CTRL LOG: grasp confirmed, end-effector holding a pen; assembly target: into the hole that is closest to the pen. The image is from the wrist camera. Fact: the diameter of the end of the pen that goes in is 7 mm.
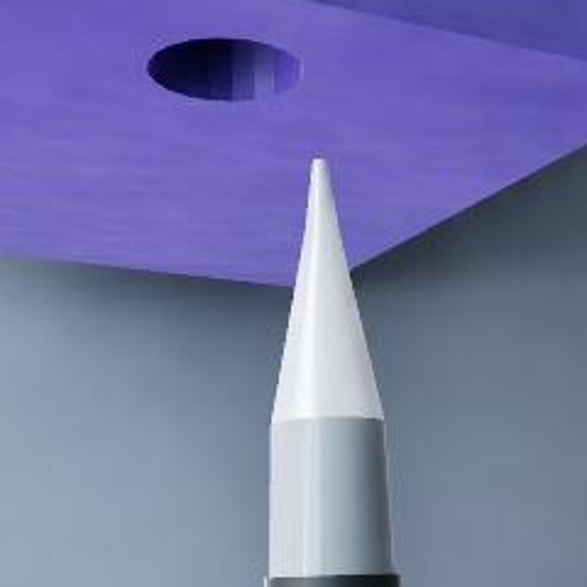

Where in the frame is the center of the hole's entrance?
(225, 71)

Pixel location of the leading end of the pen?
(319, 161)

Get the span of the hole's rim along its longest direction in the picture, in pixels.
155 px

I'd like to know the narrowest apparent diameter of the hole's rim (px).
63 px

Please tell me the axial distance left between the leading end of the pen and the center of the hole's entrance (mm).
5.0 mm

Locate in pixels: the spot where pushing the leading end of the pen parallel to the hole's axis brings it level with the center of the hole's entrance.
(319, 71)

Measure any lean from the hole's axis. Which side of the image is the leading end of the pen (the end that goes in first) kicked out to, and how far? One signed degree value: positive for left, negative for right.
2°

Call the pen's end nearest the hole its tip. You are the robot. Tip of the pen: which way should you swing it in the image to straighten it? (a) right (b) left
a

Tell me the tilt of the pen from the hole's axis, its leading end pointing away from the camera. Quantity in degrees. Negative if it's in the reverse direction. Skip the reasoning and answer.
-1

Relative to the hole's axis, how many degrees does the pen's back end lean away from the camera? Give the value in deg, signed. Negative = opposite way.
+1
